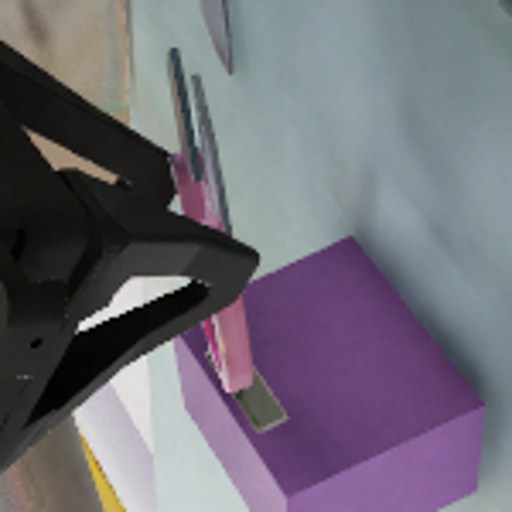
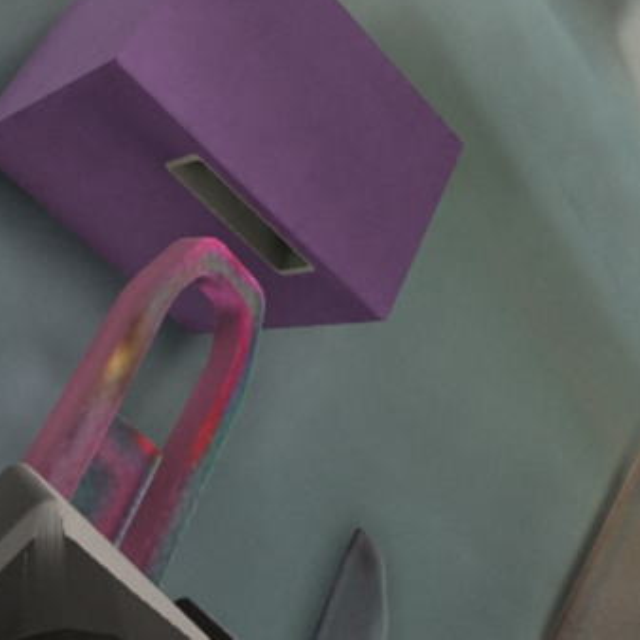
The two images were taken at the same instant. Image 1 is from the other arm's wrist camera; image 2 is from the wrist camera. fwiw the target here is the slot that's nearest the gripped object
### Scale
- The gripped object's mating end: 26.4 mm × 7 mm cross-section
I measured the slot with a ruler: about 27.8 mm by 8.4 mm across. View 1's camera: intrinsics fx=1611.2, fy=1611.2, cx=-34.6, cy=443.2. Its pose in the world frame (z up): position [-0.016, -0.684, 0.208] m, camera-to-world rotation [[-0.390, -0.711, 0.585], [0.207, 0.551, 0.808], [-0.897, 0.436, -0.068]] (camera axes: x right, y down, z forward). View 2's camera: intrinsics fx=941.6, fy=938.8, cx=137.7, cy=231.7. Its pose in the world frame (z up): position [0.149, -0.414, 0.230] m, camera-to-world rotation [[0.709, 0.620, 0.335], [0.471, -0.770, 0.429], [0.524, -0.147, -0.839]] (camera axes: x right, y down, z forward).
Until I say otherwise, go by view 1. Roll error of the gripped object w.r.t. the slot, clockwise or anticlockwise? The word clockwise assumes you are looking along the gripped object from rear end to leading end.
Clockwise
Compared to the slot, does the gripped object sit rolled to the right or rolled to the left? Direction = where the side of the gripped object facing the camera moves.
Left
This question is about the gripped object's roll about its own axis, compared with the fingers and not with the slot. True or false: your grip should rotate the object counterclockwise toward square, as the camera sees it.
True
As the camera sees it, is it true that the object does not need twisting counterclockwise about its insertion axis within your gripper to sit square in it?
No
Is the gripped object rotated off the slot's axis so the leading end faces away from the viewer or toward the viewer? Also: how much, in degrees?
Toward, 1°
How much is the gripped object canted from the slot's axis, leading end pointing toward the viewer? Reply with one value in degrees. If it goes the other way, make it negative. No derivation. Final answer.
+1
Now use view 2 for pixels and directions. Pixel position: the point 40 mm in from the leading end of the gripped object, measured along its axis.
x=111, y=489
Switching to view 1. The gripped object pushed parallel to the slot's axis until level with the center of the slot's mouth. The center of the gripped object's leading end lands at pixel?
x=233, y=391
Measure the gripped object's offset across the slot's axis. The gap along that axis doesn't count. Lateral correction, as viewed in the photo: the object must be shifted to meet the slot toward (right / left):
Right
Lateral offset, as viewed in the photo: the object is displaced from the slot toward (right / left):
Left
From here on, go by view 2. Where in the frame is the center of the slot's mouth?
x=240, y=218
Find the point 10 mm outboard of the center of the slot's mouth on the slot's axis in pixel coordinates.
x=214, y=264
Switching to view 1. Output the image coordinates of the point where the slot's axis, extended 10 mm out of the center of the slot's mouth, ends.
x=243, y=362
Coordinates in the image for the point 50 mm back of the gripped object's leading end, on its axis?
x=208, y=240
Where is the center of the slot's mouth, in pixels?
x=246, y=385
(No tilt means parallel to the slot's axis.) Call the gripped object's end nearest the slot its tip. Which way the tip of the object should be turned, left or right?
It should be turned to the left.
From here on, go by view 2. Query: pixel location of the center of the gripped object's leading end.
x=226, y=263
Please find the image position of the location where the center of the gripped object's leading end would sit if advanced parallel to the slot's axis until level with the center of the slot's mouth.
x=253, y=213
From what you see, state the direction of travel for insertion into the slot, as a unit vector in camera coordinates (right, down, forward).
[0.47, -0.77, 0.43]
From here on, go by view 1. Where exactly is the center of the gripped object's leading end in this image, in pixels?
x=230, y=368
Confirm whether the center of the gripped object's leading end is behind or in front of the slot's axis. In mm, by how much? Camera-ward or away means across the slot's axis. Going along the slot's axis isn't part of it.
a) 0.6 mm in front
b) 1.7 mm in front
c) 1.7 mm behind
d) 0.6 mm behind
b
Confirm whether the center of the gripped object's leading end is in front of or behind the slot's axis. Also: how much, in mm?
In front, 1.7 mm
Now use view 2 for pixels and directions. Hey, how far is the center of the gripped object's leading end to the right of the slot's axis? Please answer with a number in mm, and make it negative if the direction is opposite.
+1.5
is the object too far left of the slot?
no
